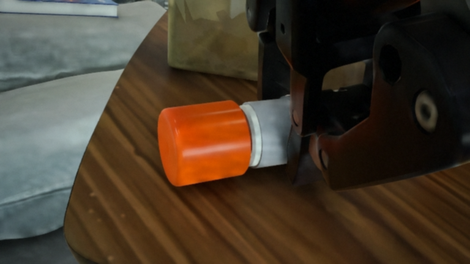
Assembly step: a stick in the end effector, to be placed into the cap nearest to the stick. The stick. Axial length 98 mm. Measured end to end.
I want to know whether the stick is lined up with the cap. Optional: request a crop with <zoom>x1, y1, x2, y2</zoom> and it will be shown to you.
<zoom>200, 70, 330, 200</zoom>
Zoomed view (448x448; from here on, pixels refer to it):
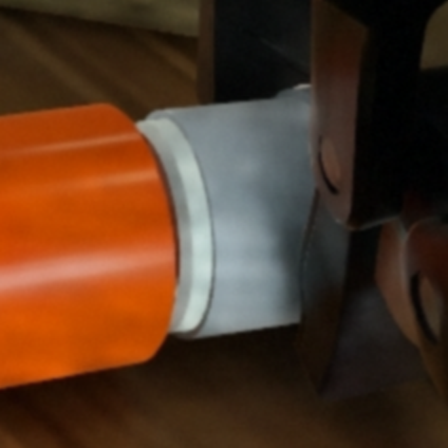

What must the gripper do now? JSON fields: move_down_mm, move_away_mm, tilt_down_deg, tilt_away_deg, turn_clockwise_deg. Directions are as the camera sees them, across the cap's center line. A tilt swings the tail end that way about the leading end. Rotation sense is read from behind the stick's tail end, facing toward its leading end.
{"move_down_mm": 0.0, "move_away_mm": 0.2, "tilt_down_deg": -2, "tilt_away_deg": 4, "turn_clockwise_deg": 0}
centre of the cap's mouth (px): (119, 232)
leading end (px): (142, 228)
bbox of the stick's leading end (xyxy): [106, 122, 181, 334]
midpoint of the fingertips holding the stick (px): (340, 228)
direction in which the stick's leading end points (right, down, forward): [-0.94, 0.12, -0.32]
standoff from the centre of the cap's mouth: 3 mm
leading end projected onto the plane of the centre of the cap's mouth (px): (119, 232)
